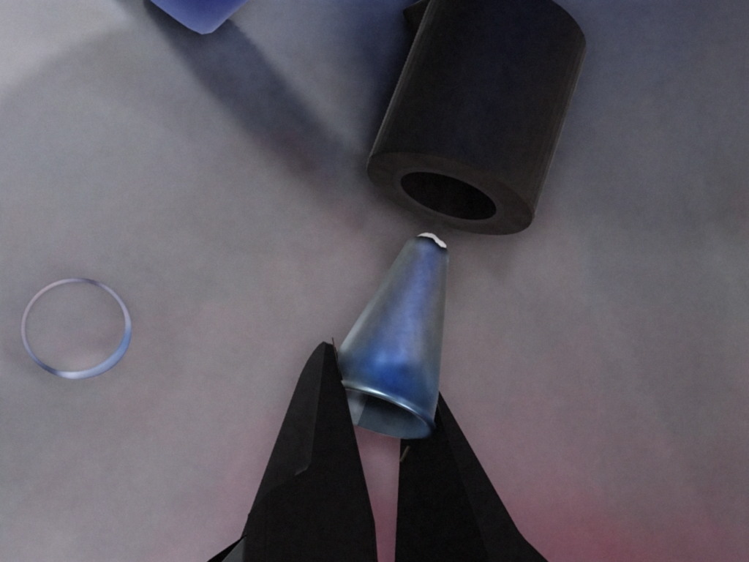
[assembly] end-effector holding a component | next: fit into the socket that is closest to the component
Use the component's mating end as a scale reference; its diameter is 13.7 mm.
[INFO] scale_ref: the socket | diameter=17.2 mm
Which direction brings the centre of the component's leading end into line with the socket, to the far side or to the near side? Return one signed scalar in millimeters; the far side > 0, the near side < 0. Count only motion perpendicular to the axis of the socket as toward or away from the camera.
6
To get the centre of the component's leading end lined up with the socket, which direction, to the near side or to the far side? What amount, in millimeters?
Far side, 6 mm
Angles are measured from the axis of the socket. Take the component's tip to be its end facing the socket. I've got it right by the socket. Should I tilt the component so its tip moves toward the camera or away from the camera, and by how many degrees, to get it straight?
Tip toward the camera, 13°
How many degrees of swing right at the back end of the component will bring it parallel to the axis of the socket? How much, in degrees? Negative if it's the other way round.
-1
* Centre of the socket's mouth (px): (447, 197)
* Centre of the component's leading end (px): (431, 238)
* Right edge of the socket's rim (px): (495, 213)
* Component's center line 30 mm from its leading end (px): (374, 410)
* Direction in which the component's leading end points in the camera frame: [0.31, -0.84, 0.44]
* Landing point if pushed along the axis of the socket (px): (450, 184)
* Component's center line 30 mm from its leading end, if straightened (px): (369, 416)
